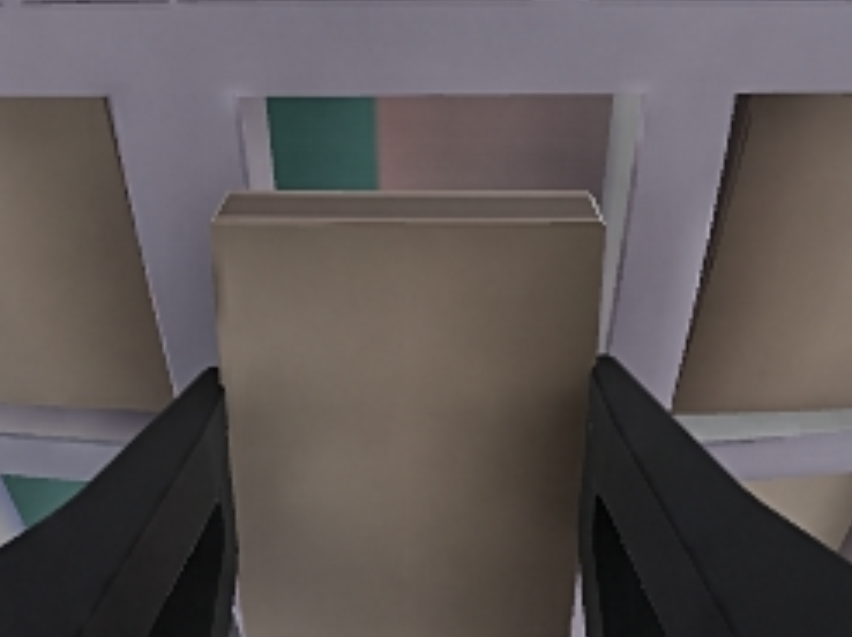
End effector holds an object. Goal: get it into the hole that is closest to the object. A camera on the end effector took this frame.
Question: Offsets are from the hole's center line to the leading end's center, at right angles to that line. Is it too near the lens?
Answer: No

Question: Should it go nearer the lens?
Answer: Yes

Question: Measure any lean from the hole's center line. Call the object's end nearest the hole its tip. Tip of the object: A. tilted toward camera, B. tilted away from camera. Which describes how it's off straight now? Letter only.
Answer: B

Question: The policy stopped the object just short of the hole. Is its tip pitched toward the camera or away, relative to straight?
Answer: Its tip is pitched away from the camera.

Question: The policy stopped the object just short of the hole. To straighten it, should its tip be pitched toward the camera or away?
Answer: Its tip should be pitched toward the camera.

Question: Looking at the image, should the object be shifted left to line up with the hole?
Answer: No
